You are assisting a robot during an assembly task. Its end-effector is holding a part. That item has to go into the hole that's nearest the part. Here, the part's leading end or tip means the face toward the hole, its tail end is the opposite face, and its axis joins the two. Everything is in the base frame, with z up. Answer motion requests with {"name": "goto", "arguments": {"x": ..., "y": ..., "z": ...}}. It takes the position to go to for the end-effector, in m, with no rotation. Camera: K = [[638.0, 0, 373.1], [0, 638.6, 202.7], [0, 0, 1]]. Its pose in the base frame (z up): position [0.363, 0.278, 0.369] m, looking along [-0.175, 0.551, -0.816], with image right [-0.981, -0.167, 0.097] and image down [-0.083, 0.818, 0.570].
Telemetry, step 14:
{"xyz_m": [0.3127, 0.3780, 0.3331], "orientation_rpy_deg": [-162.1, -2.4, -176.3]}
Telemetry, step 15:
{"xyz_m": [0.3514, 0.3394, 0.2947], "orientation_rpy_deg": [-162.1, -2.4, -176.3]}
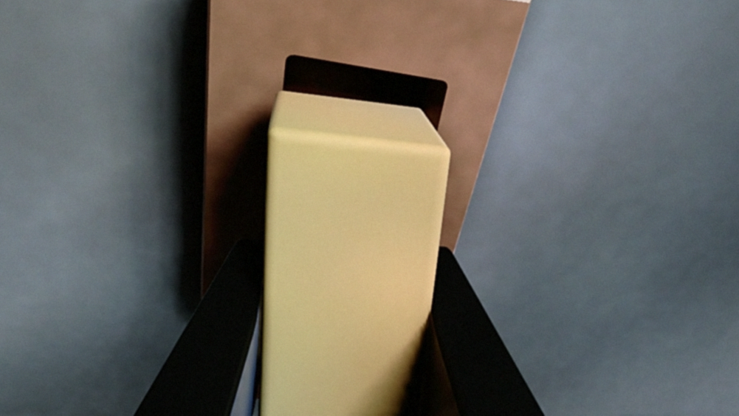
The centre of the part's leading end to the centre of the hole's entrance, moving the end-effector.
{"name": "goto", "arguments": {"x": 0.3498, "y": 0.3393, "z": 0.2828}}
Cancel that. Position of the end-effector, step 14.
[0.3127, 0.3780, 0.3331]
